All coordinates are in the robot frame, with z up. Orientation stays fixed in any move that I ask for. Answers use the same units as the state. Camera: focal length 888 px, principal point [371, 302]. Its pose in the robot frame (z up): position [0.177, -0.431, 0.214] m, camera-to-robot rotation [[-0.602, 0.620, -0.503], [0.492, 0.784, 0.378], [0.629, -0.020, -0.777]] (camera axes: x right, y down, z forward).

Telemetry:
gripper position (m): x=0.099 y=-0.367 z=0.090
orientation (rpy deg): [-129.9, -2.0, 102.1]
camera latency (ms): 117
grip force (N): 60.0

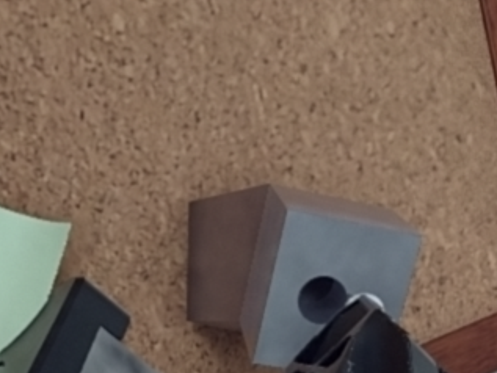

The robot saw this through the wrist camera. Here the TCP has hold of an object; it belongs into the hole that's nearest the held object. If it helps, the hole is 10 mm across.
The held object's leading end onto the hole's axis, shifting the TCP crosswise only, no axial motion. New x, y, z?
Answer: x=0.103 y=-0.369 z=0.087

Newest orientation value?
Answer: [-129.9, -2.0, 102.1]

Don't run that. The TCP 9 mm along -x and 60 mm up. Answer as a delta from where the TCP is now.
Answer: x=-0.009 y=0.000 z=0.060
